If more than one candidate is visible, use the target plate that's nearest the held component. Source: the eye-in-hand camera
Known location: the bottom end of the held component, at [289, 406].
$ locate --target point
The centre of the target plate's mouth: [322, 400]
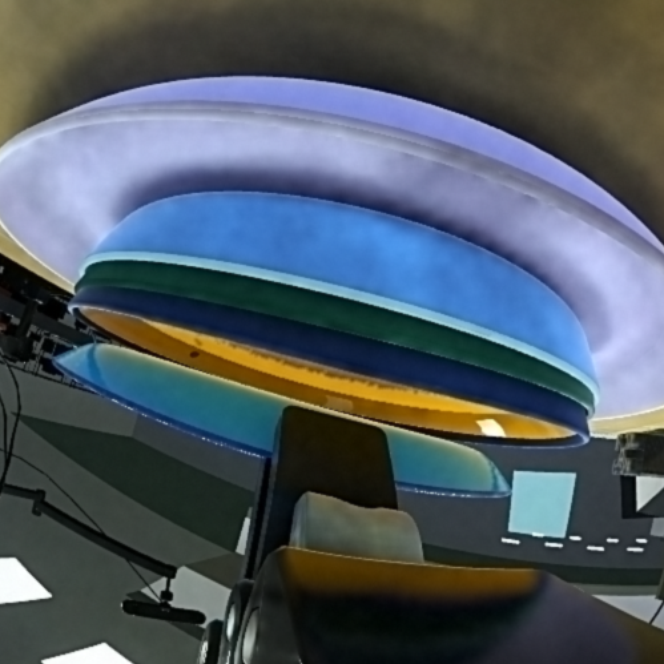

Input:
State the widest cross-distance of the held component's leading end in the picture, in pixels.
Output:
389 px
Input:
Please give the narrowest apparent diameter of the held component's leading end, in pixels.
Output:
22 px
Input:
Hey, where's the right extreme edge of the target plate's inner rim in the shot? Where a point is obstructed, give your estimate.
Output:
[537, 445]
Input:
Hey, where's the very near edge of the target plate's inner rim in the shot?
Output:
[352, 372]
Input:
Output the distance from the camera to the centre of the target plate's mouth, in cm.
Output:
15.2 cm
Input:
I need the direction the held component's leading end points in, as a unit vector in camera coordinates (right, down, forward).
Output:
[0.27, -0.90, 0.34]
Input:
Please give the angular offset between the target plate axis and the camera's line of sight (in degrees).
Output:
87 degrees
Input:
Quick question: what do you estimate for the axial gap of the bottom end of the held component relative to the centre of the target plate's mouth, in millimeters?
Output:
5.0 mm
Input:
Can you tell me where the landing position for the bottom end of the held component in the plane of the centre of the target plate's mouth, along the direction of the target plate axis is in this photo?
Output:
[292, 394]
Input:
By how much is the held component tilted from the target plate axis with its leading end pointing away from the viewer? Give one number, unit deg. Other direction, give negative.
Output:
1
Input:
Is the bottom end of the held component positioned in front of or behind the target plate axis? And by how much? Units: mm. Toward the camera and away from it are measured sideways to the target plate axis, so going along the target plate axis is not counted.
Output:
Hard to tell from this view: probably between 7.0 mm behind and 36.0 mm behind. A closer look or another angle would help.
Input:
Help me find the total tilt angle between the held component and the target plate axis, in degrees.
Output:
1 degree
